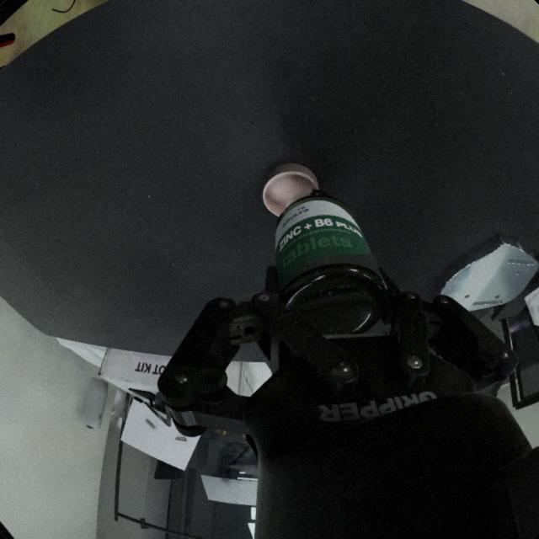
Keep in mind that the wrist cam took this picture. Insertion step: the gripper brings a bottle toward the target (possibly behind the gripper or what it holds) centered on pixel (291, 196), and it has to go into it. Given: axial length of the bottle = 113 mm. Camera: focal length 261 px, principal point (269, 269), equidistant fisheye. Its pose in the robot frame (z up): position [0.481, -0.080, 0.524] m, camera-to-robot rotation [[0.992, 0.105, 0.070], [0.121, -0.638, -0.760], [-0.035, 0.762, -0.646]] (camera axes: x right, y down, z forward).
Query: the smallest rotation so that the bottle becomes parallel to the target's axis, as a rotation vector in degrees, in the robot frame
[9, 0, 0]
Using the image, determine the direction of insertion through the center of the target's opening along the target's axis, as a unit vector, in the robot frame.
[0.00, 0.00, -1.00]
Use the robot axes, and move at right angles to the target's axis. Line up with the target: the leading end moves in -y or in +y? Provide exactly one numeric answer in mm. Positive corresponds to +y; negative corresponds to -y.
0.9
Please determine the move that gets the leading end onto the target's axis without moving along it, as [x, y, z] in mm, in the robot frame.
[-17.8, 0.9, 0.0]
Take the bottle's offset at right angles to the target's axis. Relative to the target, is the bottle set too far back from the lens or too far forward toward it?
Too far back from the lens, 5.8 mm.
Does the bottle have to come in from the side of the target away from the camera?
Yes
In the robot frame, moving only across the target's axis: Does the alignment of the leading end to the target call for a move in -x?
Yes
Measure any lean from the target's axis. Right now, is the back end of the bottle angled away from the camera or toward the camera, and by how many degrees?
Toward the camera, 9 degrees
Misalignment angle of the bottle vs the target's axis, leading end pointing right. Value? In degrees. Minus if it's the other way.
-2
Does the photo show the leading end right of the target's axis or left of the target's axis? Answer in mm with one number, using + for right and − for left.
16.8
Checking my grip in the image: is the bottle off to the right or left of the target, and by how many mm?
Right, 16.8 mm
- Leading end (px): (311, 213)
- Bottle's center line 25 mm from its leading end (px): (315, 228)
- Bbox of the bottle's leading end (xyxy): [284, 188, 338, 236]
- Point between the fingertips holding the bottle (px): (323, 276)
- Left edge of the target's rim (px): (265, 199)
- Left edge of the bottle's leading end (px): (284, 216)
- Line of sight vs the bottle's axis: 29°
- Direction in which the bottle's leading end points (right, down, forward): [0.02, -0.65, 0.76]
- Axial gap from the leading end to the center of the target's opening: 21.4 mm
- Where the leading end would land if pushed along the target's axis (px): (309, 200)
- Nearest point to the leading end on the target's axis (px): (292, 210)
